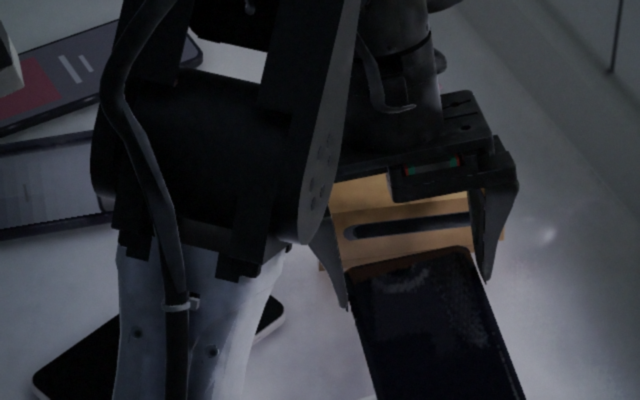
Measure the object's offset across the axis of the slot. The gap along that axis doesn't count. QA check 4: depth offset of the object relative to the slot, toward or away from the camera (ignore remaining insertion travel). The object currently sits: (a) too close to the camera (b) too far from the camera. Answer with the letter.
b
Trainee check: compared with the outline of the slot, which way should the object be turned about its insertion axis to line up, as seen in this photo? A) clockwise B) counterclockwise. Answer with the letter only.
A
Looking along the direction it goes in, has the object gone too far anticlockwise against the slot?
Yes
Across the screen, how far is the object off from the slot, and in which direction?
14.1 mm to the left
